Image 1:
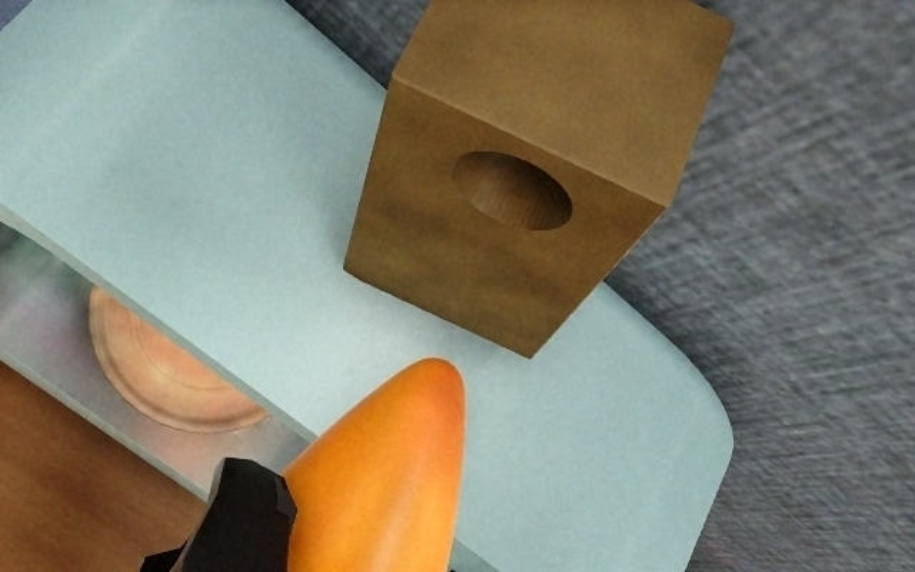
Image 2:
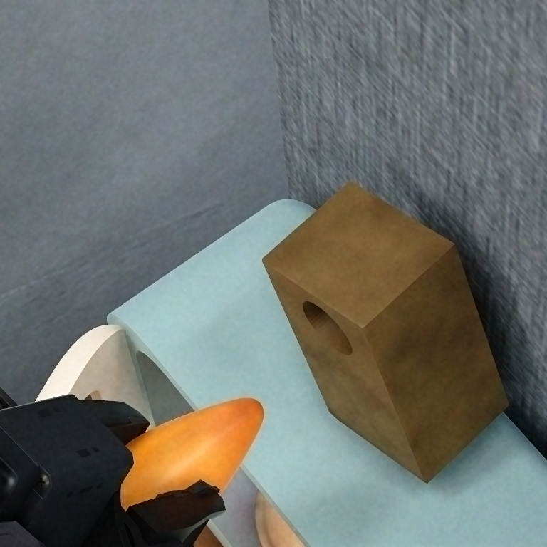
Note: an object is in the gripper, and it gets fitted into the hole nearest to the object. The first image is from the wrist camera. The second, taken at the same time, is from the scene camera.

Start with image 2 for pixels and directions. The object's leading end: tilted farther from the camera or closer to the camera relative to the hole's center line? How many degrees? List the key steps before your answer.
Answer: If it were straight, the object would be seen about 76° from end-on
It's seen about 79° from end-on
Its back end leans 79 - 76 = 3° farther from the camera, so its leading end points closer to the camera
Final answer: closer, 3 deg
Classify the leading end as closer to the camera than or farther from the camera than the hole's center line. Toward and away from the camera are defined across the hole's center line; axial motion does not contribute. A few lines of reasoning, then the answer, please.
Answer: Image 2: leading end at [260, 403], hole at [327, 328]
Image 1: leading end at [446, 362], hole at [511, 192]
Let g be the gap along the axis, d the offset away from image 2's camera, and s the offset downward in image 2
s ≈ 3.2 mm
In image 2 it looks 30.1 mm out along the axis: 0.96 g + 0.29 d = 30.1
In image 1 it looks 1.6 mm across the axis (right is positive): -0.67 d + 0.74 s = 1.6
Solving: g = 31.0 mm, d = 1.1 mm
Final answer: farther
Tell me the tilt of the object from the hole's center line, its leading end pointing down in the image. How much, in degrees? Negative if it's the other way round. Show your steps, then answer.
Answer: Leading end at [260, 403]
30 mm back along its center line: [184, 465]
If it were straight, that would be at [188, 469]
The difference has a component of 5.3 px up in the image
At about 3.36 px/mm, that's 5.3 / 3.36 = 1.6 mm
Its back end leans asin(1.6 / 30) = 3° that way, so its leading end points down in the image
Final answer: 3
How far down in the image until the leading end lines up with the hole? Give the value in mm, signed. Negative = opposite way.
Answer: -3.2
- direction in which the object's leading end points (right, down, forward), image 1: [0.44, -0.80, 0.41]
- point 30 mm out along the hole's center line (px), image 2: [256, 392]
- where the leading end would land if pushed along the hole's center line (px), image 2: [333, 336]
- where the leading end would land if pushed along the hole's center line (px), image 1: [515, 204]
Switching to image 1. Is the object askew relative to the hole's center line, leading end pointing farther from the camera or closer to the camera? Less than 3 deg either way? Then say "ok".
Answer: ok
